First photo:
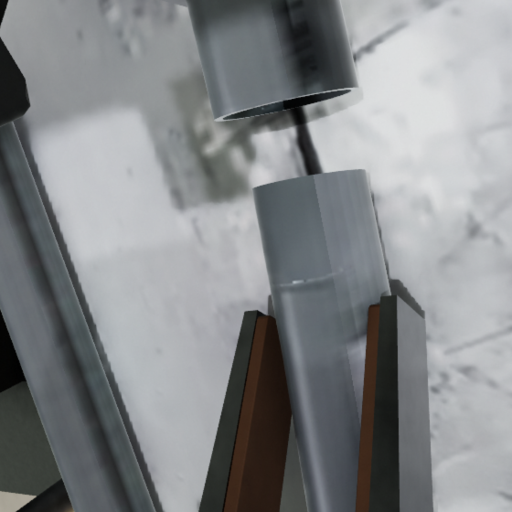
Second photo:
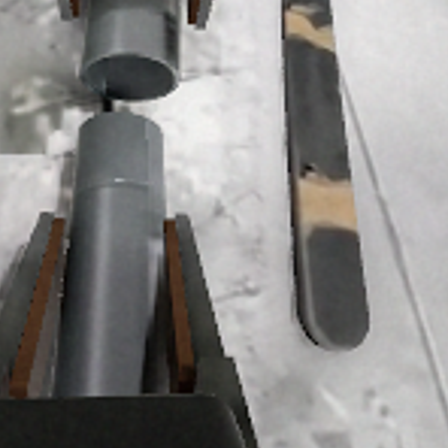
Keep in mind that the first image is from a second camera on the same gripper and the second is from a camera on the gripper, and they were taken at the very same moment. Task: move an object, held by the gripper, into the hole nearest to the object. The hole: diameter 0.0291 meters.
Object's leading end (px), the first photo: [309, 179]
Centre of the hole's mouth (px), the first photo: [287, 103]
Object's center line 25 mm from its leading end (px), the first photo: [327, 286]
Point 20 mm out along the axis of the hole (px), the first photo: [307, 190]
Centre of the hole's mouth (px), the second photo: [130, 78]
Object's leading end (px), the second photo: [120, 135]
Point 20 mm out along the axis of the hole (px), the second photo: [126, 135]
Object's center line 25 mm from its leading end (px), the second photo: [116, 212]
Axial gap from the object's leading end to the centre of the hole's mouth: 18.1 mm
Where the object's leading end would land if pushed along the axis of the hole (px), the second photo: [124, 85]
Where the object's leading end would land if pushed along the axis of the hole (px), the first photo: [291, 103]
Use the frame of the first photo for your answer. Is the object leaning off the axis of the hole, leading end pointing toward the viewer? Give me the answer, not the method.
No
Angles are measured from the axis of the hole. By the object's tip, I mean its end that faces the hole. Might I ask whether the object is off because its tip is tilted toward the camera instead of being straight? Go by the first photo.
No
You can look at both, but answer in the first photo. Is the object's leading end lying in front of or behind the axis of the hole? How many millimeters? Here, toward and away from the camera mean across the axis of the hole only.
5.3 mm behind
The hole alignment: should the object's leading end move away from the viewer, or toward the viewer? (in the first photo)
Toward
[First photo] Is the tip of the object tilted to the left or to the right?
The tip is tilted to the right.
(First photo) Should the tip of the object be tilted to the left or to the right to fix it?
The tip should be tilted to the left.
